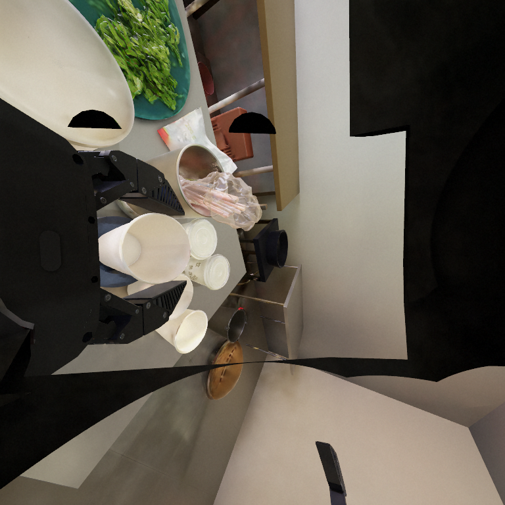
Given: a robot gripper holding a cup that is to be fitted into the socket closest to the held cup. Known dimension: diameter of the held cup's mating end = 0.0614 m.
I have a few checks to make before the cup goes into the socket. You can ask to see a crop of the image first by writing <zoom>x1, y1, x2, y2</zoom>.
<zoom>20, 200, 150, 330</zoom>
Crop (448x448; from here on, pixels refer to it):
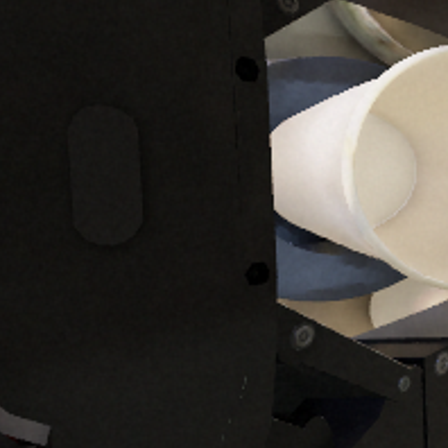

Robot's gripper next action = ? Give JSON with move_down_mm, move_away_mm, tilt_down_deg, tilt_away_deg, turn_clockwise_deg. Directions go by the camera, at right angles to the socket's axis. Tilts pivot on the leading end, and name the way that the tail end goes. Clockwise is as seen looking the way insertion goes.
{"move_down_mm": 3.5, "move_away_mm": 5.0, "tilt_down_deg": 4, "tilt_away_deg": 1, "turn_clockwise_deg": 0}
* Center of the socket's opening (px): (350, 180)
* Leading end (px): (341, 170)
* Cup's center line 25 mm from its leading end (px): (373, 170)
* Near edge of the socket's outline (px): (249, 167)
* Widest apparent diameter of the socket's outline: 183 px
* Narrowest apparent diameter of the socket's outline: 149 px
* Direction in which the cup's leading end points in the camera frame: [-0.89, 0.00, 0.46]
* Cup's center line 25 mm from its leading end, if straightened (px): (373, 174)
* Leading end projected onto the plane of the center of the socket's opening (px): (338, 170)
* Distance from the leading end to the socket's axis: 0.006 m
